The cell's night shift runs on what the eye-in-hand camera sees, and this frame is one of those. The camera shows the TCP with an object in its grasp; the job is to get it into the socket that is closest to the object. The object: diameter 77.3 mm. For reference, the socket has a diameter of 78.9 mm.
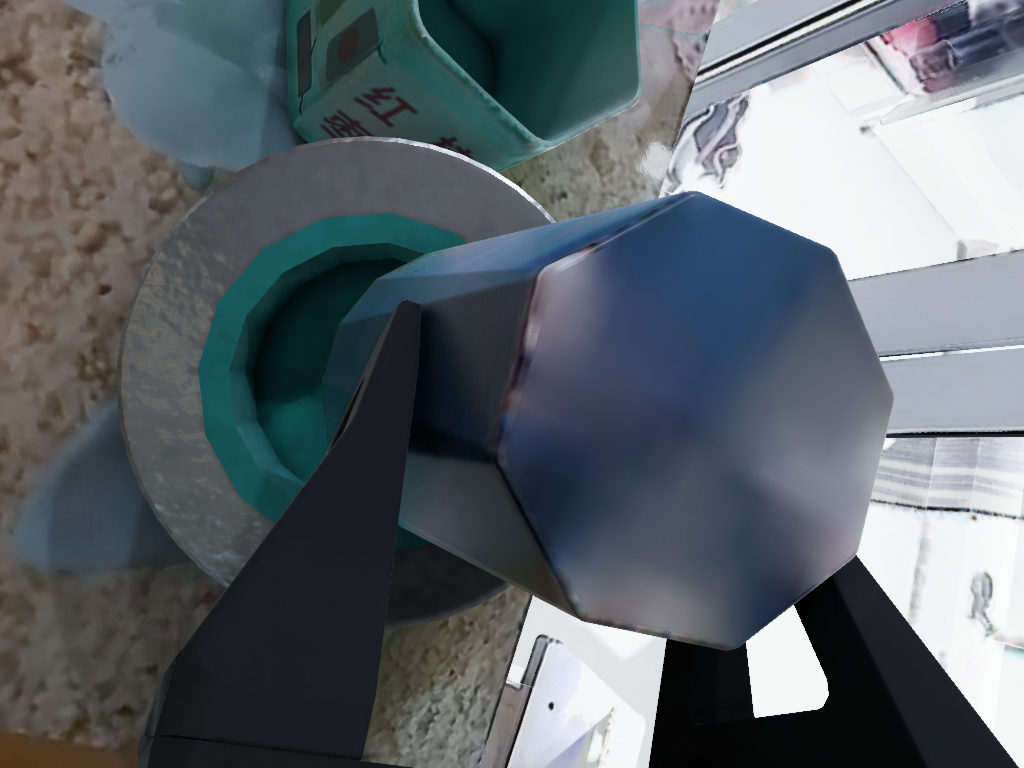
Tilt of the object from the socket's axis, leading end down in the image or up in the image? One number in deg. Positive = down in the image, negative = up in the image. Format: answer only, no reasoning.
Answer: -1

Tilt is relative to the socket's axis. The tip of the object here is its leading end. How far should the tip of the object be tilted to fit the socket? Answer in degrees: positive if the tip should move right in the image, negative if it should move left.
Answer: +14°

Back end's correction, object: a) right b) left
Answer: b

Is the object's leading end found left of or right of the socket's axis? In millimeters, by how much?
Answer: 25.8 mm right

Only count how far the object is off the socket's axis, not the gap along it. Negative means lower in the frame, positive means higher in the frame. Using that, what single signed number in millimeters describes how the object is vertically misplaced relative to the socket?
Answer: -3.0 mm

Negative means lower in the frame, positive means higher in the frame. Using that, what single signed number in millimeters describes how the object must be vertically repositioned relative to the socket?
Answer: +3.0 mm

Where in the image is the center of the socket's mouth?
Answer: (375, 383)

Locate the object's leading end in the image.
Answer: (467, 394)

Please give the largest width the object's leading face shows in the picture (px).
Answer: 289

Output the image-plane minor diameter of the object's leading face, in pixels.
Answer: 272

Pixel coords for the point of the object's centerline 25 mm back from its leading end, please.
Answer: (497, 398)

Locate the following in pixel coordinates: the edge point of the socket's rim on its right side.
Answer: (516, 383)

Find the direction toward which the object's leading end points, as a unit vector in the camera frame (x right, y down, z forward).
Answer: [-0.34, -0.02, 0.94]

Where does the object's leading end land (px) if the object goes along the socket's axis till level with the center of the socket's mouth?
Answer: (466, 394)
